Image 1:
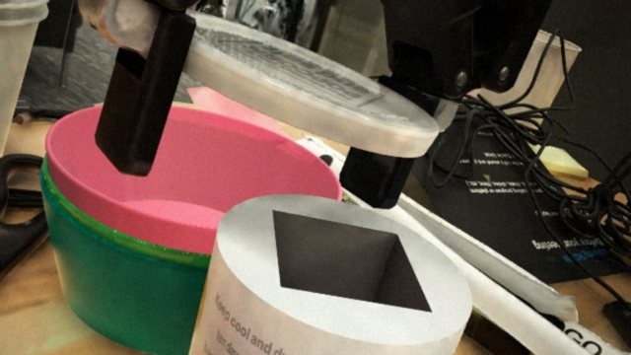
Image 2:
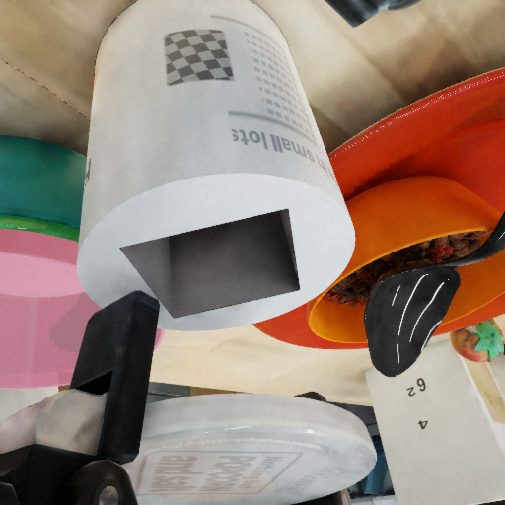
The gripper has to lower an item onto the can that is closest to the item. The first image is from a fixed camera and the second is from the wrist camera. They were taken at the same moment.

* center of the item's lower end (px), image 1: (292, 91)
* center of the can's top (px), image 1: (346, 257)
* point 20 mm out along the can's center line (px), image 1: (367, 194)
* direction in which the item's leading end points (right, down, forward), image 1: [-0.38, 0.88, 0.28]
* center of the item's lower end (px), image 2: (224, 451)
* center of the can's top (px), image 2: (222, 271)
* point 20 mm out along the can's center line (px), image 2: (232, 339)
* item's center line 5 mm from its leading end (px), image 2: (225, 472)
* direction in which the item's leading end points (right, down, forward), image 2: [-0.06, -0.74, 0.66]
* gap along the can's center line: 40 mm
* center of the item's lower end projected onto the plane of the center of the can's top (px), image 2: (209, 318)
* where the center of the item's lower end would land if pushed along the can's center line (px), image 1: (257, 222)
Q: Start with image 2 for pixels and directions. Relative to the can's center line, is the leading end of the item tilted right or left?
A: right
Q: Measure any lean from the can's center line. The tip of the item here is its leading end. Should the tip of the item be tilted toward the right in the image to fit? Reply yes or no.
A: no
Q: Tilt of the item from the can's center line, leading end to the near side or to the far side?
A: far side
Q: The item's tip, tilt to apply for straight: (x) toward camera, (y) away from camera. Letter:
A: x
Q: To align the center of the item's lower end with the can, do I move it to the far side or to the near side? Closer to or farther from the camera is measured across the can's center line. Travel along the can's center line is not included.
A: near side
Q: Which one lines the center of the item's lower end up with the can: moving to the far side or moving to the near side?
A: near side
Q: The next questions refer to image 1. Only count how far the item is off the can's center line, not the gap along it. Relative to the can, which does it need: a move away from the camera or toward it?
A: toward
